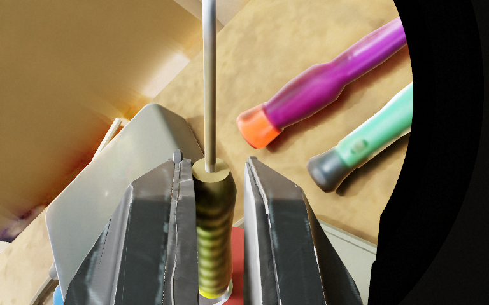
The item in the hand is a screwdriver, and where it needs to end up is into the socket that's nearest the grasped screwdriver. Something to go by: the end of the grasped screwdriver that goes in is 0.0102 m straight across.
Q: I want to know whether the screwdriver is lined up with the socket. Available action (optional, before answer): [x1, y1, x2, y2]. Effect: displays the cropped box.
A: [130, 165, 270, 305]
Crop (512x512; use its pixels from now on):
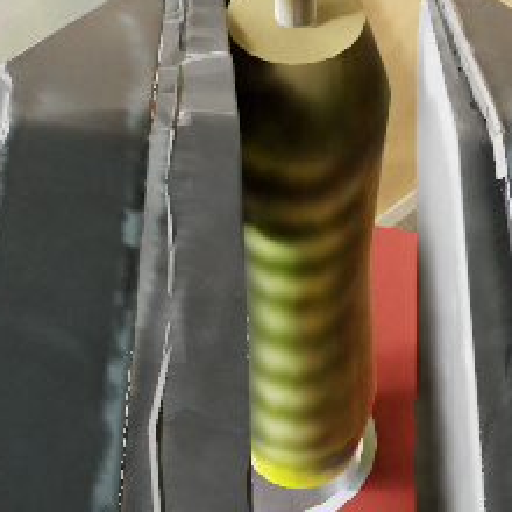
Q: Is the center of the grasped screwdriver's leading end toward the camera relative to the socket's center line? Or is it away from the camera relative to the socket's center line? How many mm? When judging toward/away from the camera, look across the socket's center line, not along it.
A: 0.2 mm toward
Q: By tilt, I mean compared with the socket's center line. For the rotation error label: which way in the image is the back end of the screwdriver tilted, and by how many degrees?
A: Right, 1.8°
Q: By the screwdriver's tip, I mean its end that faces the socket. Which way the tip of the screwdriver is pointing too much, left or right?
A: It points too much to the left.
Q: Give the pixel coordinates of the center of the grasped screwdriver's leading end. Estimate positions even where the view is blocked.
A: (302, 439)
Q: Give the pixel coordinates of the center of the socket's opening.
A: (279, 443)
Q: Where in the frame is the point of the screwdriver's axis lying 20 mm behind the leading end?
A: (299, 252)
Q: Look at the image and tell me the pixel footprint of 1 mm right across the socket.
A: 14.2
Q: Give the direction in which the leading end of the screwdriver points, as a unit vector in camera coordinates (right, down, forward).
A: [-0.03, 0.76, 0.65]
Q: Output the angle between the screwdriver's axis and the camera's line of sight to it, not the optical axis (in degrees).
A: 35.6
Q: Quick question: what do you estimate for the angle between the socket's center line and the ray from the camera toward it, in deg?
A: 35.7
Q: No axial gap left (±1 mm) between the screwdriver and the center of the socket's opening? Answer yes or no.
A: yes
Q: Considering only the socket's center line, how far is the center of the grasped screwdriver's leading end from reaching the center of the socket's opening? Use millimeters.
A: 0.5 mm
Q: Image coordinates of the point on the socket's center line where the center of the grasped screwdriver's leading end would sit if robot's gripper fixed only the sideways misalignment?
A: (278, 439)
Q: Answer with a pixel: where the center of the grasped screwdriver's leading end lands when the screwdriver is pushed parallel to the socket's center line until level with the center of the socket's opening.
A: (302, 443)
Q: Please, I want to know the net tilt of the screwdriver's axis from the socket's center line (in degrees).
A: 1.8
